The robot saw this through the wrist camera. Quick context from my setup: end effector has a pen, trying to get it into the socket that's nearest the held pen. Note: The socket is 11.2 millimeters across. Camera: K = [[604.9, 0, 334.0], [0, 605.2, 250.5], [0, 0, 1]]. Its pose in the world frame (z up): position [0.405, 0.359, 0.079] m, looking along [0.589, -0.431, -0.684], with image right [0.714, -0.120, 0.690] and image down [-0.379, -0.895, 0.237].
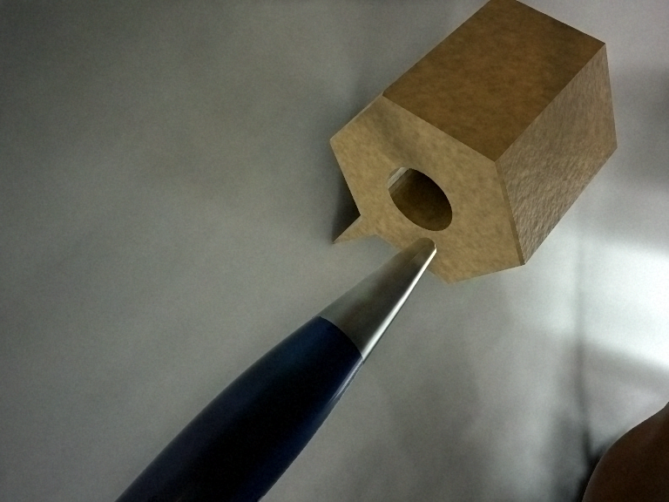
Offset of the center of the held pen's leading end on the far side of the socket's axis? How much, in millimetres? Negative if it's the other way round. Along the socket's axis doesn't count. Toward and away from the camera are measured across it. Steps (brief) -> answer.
Leading end at (429, 243), socket at (418, 200)
Gap along the axis ≈ 5.8 mm
Pushed straight in, it lands at (454, 217)
Its miss has a component of 11.1 px nearer to the camera
Scale that way ≈ 4.15 px/mm
Offset = 11.1 / 4.15 = 2.7 mm
Final answer: -2.7

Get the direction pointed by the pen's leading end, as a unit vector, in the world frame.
[0.95, 0.30, 0.04]

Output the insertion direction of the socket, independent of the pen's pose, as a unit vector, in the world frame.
[0.95, 0.30, 0.00]

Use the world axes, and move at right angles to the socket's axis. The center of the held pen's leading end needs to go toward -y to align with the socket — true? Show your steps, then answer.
Move to the right ≈ -5.2 mm, along [0.21, -0.67, 0.71]
Move further from the camera ≈ 2.7 mm, along [0.22, -0.68, -0.70]
y: -5.2 × -0.67 + 2.7 × -0.68 = 1.6 mm
Final answer: No

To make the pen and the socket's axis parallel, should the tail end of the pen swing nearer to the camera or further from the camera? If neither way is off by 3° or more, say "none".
none

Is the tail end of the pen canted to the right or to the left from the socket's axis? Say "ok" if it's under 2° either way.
ok

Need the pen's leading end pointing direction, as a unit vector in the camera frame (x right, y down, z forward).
[0.67, -0.62, 0.41]

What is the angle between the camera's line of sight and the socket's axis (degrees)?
56°

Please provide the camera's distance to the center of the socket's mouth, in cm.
8.7 cm

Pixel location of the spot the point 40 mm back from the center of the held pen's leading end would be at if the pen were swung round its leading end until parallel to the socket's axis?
(210, 482)
